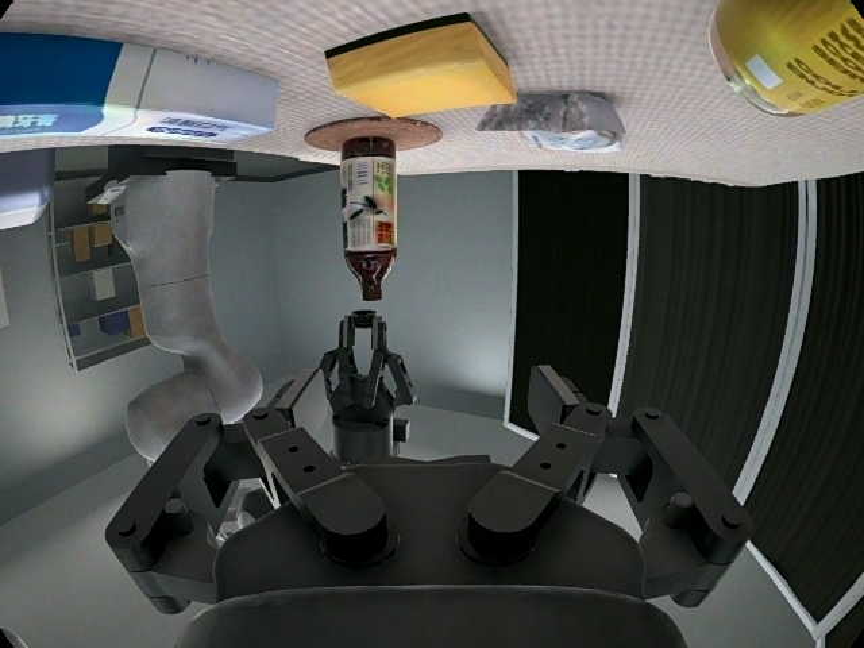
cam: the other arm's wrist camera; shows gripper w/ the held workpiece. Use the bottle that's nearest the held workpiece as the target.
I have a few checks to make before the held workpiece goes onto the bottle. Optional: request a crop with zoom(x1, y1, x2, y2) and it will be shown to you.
zoom(300, 230, 440, 370)
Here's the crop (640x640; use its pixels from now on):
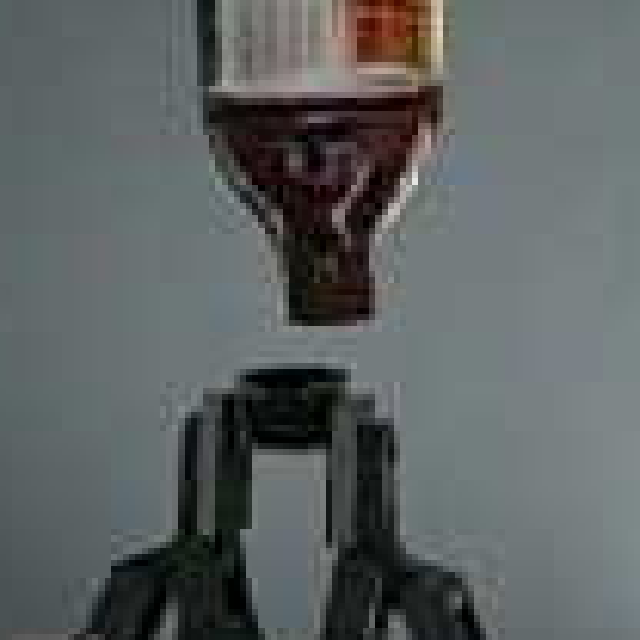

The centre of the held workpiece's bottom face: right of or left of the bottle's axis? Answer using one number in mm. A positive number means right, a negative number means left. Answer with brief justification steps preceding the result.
Leading end at (290, 376), bottle at (330, 317)
Gap along the axis ≈ 14.3 mm
Pushed straight on, it lands at (287, 322)
Its miss has a component of 42.9 px left
Scale that way ≈ 3.85 px/mm
Offset = 42.9 / 3.85 = 11.1 mm
Final answer: -11.1

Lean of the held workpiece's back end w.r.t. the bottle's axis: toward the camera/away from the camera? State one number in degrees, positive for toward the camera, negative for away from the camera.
1
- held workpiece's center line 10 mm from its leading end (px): (292, 414)
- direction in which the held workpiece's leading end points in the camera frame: [0.00, -0.97, -0.25]
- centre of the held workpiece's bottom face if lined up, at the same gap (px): (333, 371)
